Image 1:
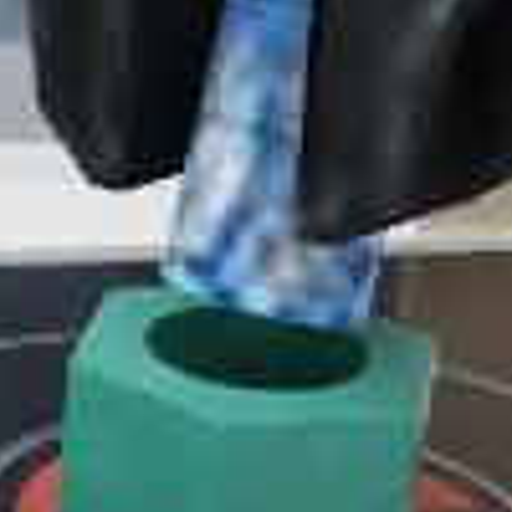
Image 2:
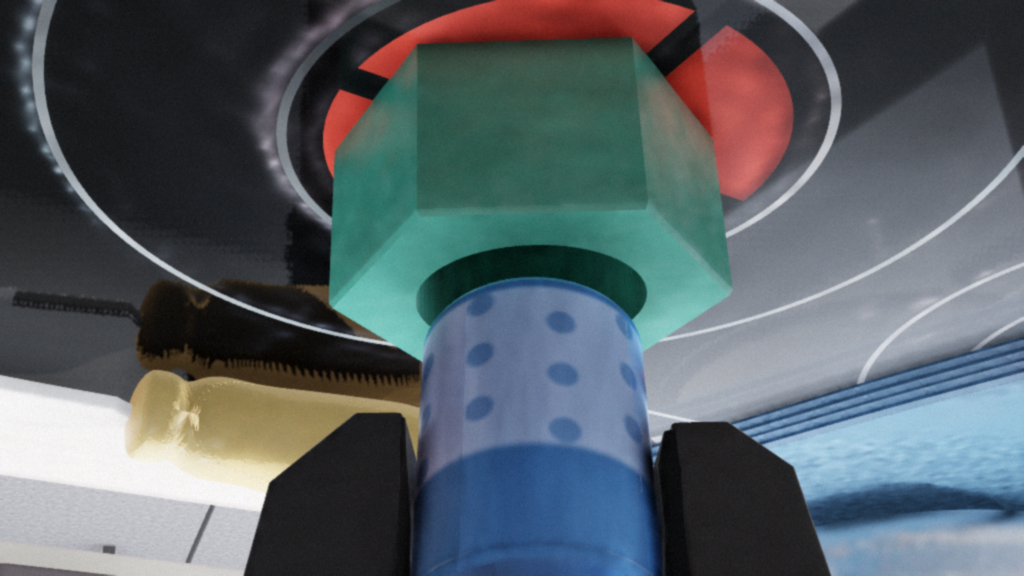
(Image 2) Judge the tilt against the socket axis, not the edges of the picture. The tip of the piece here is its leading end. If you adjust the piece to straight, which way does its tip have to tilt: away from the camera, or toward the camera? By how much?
Toward the camera, 16 degrees
